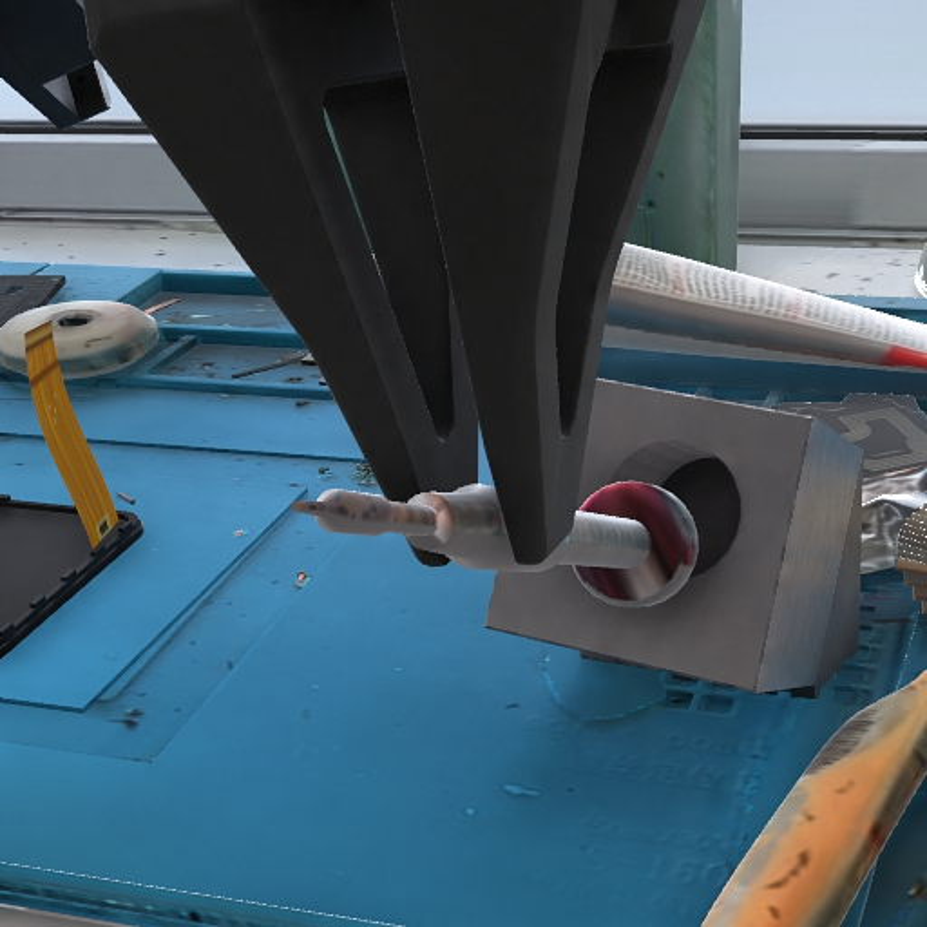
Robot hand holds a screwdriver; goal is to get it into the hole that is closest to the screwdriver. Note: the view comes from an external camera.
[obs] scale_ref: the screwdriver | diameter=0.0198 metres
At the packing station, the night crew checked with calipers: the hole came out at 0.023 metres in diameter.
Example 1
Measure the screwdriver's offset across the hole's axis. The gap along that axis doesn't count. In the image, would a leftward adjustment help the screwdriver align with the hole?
No
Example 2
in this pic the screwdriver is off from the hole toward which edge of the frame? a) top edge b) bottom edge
b
